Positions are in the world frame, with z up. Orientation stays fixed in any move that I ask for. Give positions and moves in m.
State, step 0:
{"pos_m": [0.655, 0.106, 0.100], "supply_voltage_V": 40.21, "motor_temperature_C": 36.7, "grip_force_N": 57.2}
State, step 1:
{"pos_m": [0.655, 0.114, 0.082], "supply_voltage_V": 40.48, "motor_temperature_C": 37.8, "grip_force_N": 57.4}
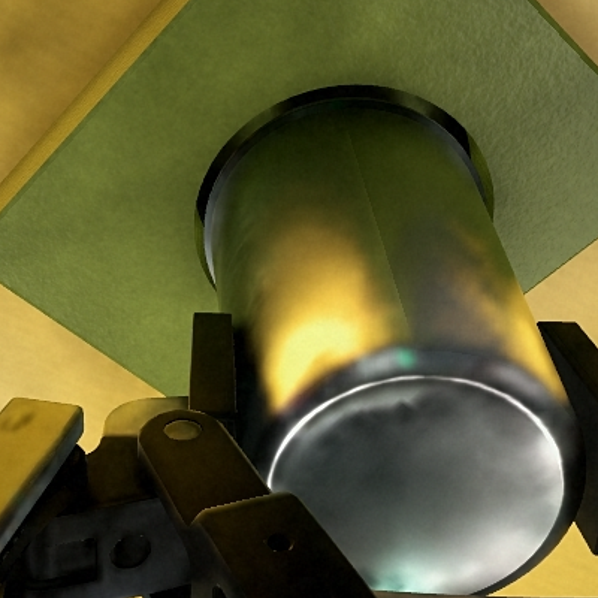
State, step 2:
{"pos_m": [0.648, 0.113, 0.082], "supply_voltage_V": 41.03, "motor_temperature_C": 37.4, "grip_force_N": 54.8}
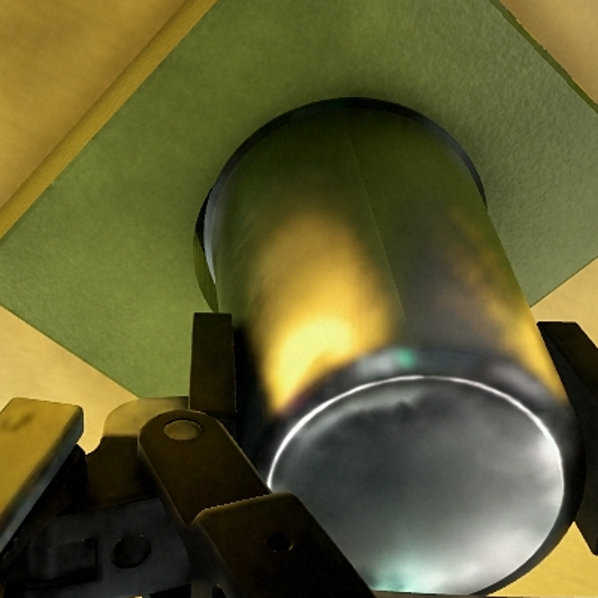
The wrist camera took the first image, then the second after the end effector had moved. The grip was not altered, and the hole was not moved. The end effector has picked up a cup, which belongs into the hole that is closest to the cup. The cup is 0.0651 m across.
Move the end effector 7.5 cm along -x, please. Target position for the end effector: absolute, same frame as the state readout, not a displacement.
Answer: [0.573, 0.113, 0.082]

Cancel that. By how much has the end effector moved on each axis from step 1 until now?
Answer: [-0.007, -0.001, 0.000]

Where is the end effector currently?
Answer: [0.648, 0.113, 0.082]
